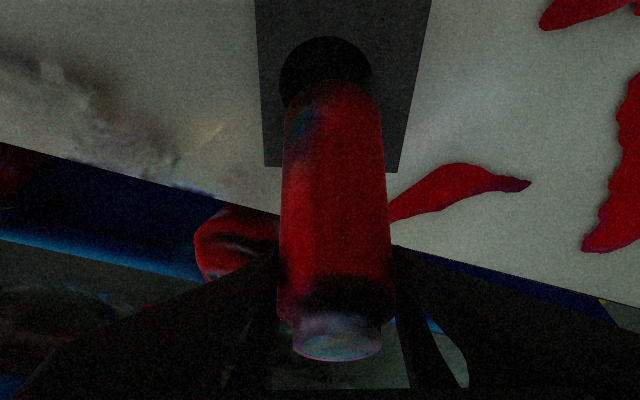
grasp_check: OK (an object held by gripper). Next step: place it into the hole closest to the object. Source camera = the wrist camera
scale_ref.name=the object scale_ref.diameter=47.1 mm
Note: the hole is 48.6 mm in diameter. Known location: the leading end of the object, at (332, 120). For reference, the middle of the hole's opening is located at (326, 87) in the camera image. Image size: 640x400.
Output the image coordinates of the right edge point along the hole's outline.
(373, 88)
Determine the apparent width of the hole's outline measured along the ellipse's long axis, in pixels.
96
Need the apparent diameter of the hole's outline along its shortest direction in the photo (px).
94
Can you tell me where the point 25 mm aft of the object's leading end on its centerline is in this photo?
(332, 152)
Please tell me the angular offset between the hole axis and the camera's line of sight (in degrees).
17
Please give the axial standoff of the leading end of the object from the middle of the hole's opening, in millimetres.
14.0
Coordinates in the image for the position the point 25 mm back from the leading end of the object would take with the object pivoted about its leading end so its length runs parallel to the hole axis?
(332, 142)
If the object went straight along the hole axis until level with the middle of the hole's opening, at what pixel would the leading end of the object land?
(332, 110)
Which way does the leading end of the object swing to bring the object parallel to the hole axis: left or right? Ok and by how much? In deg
1° right
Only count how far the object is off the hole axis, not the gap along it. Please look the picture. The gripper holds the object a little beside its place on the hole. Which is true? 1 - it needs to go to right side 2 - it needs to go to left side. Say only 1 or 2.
2
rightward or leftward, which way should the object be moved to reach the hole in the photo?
leftward
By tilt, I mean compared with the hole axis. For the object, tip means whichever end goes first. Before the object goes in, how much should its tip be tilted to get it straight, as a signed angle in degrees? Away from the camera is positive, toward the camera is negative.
+13°
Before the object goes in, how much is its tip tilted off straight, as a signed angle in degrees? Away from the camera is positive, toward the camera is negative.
-13°
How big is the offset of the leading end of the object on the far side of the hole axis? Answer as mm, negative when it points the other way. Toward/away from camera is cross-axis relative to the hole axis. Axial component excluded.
11.9
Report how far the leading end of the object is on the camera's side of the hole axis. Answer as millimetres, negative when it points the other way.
-11.9
